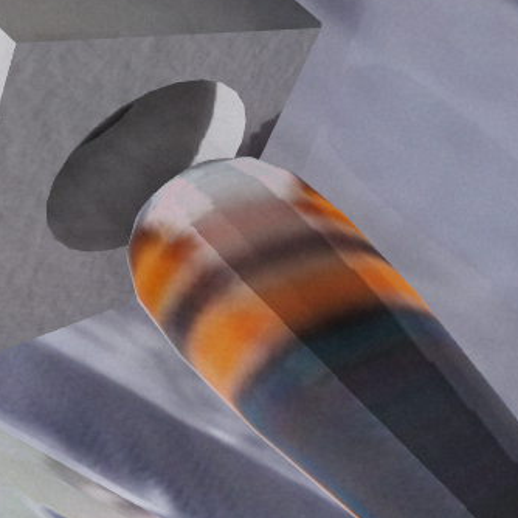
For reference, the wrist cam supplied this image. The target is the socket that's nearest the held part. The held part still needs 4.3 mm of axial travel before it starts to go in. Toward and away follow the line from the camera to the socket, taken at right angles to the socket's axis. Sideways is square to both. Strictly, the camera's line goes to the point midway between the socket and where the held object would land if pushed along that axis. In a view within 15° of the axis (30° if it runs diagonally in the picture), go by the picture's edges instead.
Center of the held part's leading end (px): (175, 189)
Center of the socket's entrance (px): (154, 168)
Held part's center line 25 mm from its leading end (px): (302, 321)
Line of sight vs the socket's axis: 59 degrees
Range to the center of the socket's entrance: 12.6 cm
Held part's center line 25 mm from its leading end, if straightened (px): (303, 310)
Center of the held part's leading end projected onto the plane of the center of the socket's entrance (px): (154, 169)
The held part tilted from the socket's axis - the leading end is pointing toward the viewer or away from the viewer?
Toward
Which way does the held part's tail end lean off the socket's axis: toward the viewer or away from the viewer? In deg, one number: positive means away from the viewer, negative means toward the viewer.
11
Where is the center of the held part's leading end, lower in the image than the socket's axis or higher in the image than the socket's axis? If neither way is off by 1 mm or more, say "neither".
neither
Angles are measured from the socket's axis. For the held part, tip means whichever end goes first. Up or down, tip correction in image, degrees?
Down 3°
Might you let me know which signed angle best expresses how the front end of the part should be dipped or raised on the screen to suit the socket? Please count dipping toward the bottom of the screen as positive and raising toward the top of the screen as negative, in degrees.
+3°
